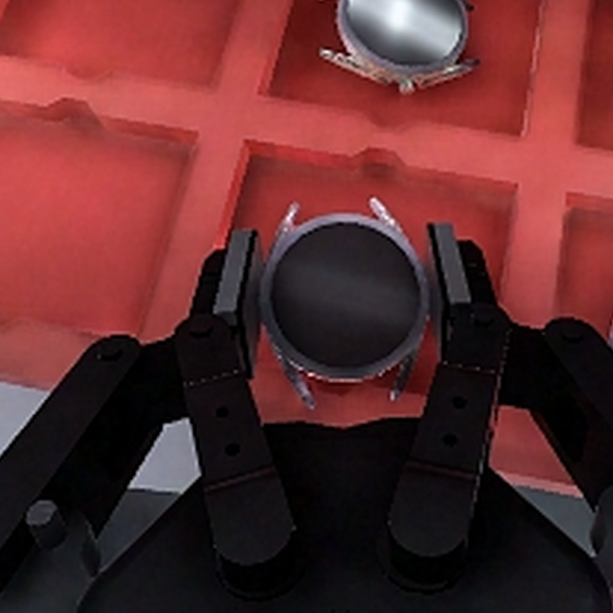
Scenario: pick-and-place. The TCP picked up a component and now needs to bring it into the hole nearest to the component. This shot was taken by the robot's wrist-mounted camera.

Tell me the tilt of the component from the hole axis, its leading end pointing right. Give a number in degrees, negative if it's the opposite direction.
-6.2
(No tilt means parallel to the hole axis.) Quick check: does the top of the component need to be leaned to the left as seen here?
Yes.
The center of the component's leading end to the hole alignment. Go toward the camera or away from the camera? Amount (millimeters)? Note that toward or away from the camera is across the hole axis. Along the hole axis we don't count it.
Away, 15.7 mm
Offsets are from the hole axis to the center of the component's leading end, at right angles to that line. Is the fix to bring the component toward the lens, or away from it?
Away from the lens, 15.7 mm.
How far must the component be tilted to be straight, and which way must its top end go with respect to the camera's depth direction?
6.5 degrees, top end away from the camera
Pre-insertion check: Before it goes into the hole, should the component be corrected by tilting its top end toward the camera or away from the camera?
Its top end should be tilted 6.5° away from the camera.
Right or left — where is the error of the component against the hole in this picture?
Left
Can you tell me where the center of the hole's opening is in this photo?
[357, 263]
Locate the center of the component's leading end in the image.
[343, 301]
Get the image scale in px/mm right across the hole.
3.2
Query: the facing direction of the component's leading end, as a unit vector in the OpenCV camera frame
[-0.10, 0.24, 0.97]
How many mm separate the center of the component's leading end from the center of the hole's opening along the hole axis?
Can't tell exactly at this size: roughly 4 to 27 mm. A closer look would help.
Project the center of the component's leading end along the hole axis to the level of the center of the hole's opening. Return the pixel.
[346, 315]
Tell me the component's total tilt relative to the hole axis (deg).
9.0°
